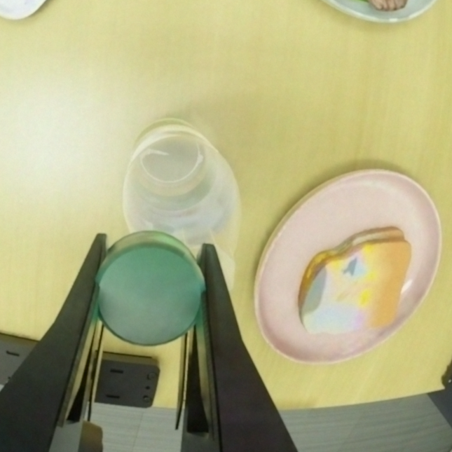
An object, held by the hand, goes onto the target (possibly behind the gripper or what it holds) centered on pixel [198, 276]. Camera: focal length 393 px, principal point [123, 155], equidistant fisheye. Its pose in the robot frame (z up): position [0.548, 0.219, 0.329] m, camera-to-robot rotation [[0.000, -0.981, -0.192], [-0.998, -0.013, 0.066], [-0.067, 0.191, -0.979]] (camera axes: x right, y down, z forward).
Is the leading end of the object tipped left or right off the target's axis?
left
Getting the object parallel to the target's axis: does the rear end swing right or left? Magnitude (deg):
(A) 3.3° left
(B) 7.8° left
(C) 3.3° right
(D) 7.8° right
A
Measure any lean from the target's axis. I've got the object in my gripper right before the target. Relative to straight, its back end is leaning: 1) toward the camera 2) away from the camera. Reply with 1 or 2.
1
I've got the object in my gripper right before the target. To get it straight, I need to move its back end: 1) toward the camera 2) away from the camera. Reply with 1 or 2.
2
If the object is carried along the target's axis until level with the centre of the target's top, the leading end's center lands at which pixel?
[148, 272]
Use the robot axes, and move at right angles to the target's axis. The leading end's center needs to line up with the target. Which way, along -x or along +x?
-x
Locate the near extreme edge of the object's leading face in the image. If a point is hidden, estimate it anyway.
[141, 230]
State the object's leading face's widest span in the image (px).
103 px
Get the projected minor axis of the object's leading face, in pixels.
98 px
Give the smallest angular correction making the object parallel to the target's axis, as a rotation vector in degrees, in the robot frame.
[-1, -15, 0]
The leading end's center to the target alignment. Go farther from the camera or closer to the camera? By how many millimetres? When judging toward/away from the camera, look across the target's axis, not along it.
farther, 3.9 mm
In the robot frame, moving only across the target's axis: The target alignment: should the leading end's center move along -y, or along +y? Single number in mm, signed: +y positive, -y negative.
-16.4
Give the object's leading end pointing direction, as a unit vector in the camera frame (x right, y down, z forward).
[0.04, 0.07, 1.00]
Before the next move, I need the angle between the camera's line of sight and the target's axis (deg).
29.5°
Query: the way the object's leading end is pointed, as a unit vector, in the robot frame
[-0.26, 0.02, -0.97]
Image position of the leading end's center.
[148, 280]
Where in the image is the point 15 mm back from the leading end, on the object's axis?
[149, 294]
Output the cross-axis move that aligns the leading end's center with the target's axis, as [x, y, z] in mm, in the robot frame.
[-1.6, -16.4, 0.0]
